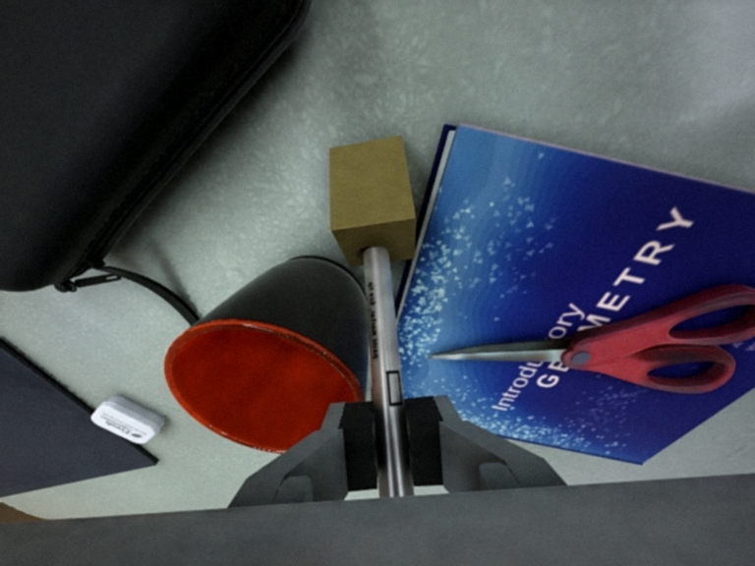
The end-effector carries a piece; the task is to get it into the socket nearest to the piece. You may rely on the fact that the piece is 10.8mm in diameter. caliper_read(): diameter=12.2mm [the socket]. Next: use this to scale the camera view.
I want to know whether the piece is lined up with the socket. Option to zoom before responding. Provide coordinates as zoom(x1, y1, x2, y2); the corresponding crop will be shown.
zoom(320, 210, 450, 340)
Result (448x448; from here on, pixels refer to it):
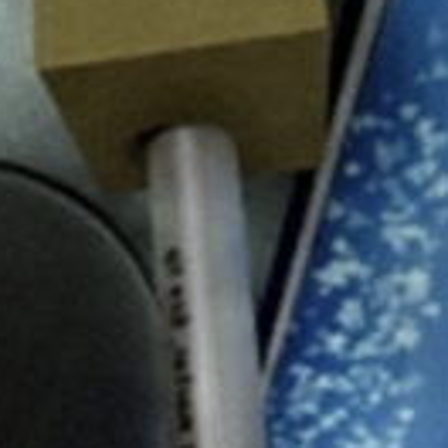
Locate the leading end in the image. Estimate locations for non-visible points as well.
x=191, y=142
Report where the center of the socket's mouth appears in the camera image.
x=172, y=148
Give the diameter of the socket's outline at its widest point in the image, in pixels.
93 px
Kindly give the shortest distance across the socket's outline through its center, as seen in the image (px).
46 px
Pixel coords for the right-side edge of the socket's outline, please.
x=218, y=145
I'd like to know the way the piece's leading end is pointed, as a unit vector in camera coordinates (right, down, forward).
[-0.08, -0.92, 0.39]
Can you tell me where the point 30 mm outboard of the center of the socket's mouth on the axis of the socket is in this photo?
x=189, y=371
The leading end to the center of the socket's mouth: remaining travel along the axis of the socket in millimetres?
2.5 mm
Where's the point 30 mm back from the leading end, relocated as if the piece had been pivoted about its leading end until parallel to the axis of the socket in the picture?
x=211, y=379
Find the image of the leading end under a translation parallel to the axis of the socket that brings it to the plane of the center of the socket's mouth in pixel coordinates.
x=189, y=125
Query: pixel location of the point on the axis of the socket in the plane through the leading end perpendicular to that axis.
x=173, y=165
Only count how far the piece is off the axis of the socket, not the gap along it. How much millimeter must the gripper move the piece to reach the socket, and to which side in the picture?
2.4 mm to the left
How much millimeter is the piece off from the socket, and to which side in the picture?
2.4 mm to the right
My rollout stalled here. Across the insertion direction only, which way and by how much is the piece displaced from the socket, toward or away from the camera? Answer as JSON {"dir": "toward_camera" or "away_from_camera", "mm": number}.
{"dir": "toward_camera", "mm": 5.5}
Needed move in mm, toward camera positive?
-5.5 mm
